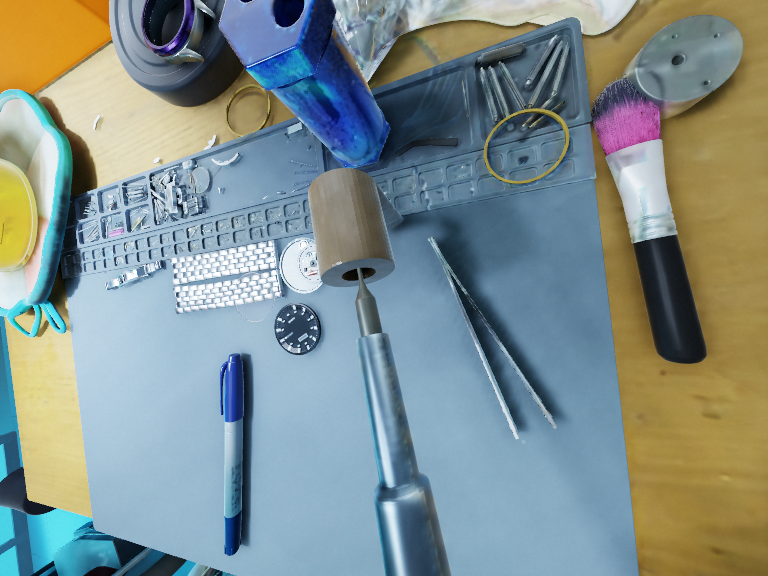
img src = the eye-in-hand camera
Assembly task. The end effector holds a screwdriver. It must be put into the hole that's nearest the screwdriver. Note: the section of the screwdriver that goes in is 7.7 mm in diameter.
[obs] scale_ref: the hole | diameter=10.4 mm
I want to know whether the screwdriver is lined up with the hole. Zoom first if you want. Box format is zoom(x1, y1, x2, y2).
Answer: zoom(270, 200, 480, 410)
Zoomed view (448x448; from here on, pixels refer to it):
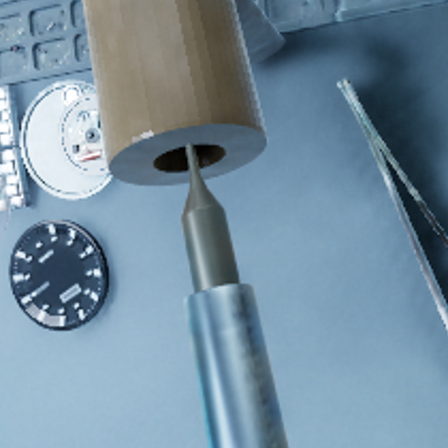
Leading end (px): [189, 145]
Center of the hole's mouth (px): [189, 159]
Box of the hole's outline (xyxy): [153, 144, 225, 172]
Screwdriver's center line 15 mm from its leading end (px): [212, 263]
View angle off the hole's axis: 70°
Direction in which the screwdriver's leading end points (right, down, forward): [-0.21, -0.91, 0.36]
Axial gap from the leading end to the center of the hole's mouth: 1.7 mm
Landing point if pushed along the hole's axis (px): [187, 132]
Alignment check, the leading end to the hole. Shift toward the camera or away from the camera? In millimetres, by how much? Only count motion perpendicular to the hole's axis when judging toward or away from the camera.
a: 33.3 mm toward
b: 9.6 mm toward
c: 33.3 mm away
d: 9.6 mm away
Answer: d
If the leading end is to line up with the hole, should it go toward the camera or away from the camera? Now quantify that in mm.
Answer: Away, 9.6 mm
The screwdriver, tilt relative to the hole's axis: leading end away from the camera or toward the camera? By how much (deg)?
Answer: Away, 5°
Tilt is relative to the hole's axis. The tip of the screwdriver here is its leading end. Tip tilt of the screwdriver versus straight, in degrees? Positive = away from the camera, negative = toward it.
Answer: +5°
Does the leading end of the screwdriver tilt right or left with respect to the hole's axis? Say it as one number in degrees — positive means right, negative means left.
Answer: 0
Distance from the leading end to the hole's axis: 9.6 mm
